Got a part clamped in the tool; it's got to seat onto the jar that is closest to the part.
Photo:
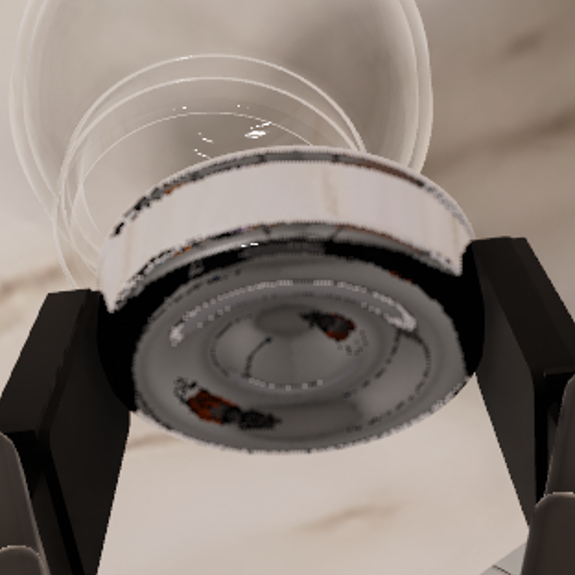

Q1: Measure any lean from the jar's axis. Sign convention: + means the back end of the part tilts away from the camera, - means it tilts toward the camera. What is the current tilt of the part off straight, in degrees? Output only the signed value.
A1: +15
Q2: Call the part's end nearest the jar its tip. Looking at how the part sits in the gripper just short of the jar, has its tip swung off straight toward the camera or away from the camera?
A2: Its tip has swung 15° toward the camera.
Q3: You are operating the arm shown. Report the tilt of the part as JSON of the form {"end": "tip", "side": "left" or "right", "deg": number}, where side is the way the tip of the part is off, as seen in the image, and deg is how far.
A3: {"end": "tip", "side": "left", "deg": 2}
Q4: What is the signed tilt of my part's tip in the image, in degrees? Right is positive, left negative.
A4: -2°
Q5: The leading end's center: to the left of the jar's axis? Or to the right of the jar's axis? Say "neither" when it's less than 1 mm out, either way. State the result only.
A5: Right
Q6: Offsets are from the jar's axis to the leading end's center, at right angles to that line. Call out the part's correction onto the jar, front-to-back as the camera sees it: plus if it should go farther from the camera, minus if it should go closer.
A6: +1 mm
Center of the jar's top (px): (214, 246)
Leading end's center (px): (287, 281)
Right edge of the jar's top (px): (376, 247)
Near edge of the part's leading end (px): (296, 142)
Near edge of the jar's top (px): (211, 98)
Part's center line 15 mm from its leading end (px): (293, 370)
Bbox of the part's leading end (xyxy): [96, 142, 476, 383]
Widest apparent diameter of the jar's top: 319 px
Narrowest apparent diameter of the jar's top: 263 px
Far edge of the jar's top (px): (217, 368)
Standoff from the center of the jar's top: 10 mm
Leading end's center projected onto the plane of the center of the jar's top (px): (285, 241)
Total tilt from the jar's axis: 15°
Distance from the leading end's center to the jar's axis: 10 mm
